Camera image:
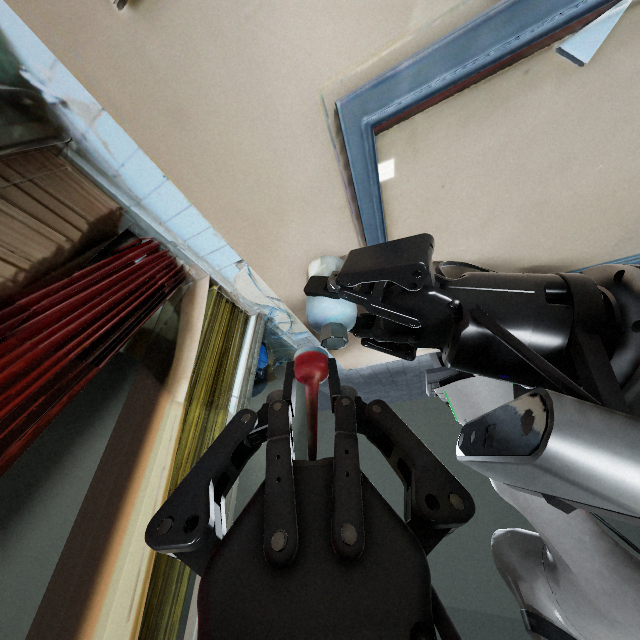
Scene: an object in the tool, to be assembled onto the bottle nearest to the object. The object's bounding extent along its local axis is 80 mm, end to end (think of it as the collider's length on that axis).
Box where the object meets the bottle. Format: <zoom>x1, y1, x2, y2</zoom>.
<zoom>240, 280, 430, 470</zoom>
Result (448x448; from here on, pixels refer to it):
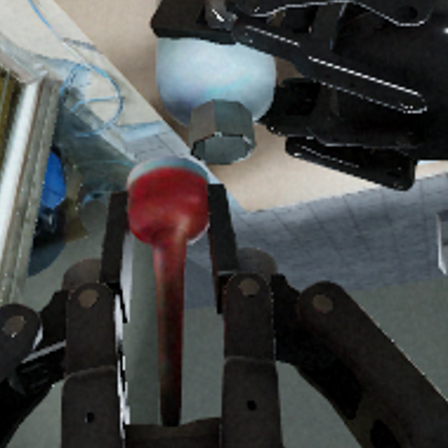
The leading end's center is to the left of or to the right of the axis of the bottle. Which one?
left
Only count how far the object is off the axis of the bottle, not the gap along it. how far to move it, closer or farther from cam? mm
closer, 3.8 mm
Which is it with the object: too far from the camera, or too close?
Too far from the camera, 3.8 mm.
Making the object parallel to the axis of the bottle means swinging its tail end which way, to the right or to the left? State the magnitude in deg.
2° left
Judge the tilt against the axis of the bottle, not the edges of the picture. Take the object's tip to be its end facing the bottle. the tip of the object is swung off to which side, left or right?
left
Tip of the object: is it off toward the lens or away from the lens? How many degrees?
Away from the lens, 14°
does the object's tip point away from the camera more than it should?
yes
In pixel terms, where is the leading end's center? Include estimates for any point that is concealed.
(168, 183)
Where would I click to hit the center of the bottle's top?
(222, 150)
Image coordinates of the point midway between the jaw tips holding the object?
(168, 205)
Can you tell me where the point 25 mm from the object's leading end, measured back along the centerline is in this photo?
(169, 242)
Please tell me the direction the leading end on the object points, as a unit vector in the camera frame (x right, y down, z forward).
[-0.05, -0.64, 0.77]
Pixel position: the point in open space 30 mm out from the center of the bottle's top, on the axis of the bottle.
(229, 226)
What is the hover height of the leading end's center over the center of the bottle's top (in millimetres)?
10.8
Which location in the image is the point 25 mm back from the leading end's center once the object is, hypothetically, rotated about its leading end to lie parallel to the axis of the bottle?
(168, 249)
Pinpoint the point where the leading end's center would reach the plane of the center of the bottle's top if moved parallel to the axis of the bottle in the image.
(168, 157)
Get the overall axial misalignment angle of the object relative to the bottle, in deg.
14
